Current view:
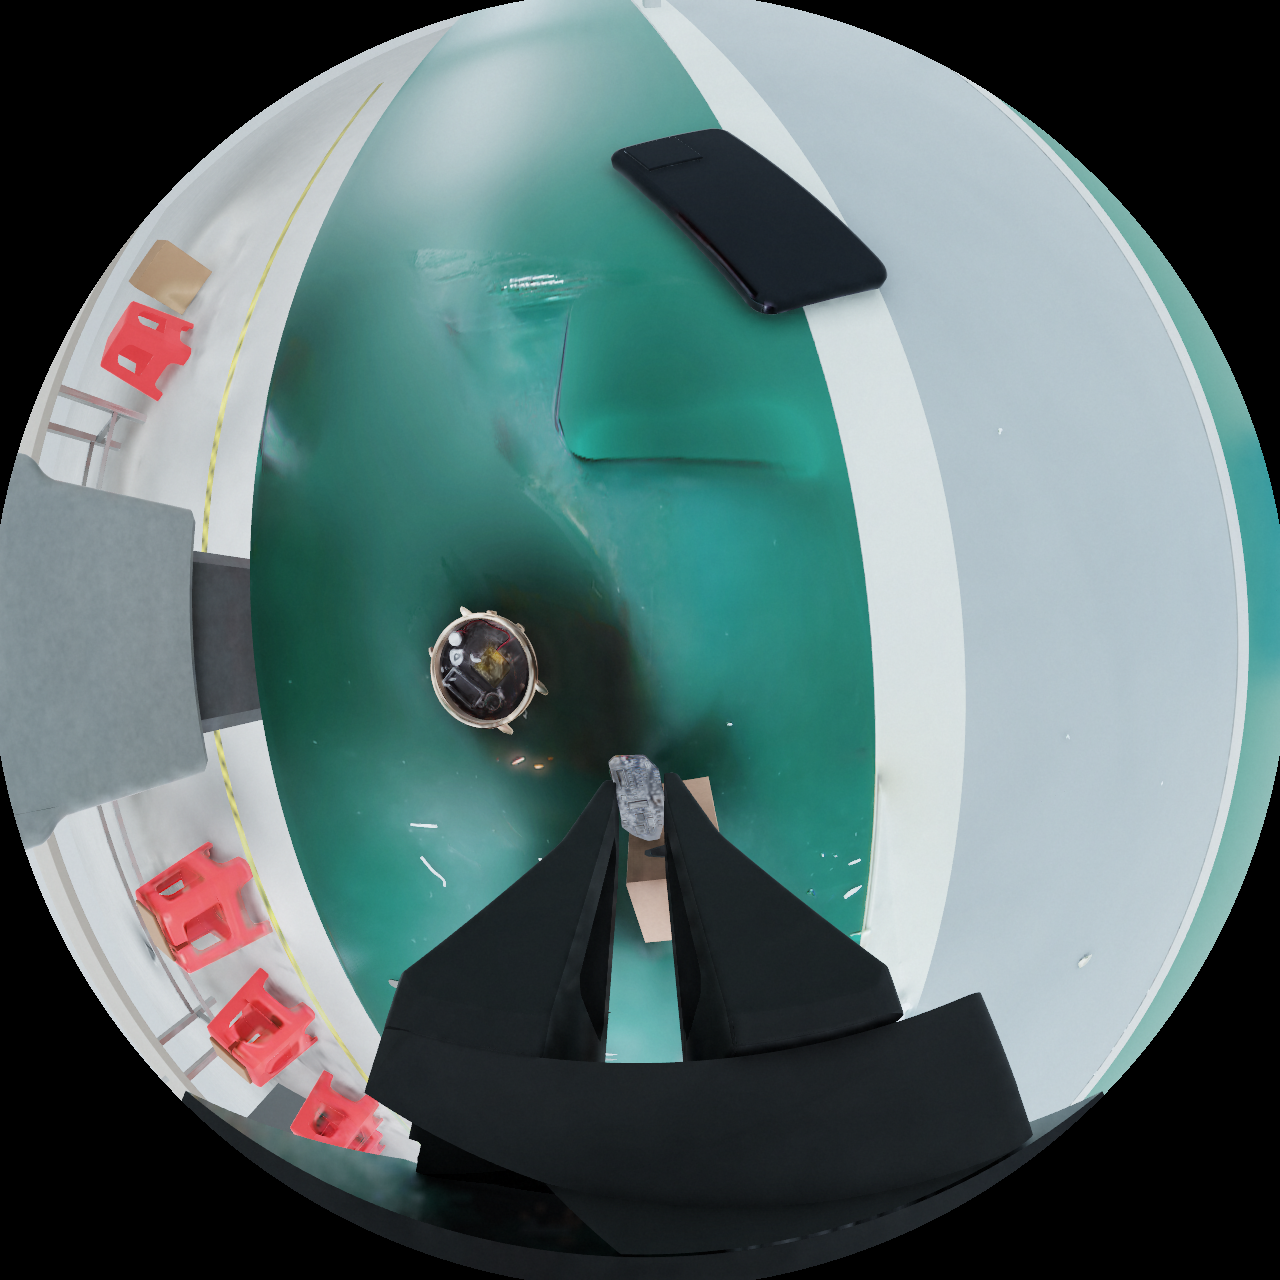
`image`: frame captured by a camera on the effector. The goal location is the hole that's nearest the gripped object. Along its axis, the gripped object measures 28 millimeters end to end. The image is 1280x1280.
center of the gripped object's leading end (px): (651, 839)
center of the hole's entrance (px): (676, 849)
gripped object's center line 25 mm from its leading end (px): (631, 765)
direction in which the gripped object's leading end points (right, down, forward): [0.20, 0.93, 0.30]

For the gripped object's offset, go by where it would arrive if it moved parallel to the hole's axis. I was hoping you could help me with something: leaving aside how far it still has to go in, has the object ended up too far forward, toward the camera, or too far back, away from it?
back

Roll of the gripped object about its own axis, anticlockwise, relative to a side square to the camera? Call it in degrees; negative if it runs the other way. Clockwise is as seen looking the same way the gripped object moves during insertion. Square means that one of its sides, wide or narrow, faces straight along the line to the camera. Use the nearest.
-10

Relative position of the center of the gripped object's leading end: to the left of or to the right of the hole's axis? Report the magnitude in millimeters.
left, 6 mm
